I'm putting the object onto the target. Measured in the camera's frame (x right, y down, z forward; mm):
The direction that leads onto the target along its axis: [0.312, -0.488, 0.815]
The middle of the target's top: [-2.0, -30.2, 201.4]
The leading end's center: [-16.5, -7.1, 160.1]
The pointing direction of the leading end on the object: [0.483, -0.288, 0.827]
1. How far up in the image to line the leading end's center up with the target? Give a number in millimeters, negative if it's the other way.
-1.4
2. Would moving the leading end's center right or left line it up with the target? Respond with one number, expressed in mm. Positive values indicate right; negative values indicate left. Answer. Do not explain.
-1.0
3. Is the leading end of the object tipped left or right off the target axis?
right
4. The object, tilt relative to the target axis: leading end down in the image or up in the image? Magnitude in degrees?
down, 10°
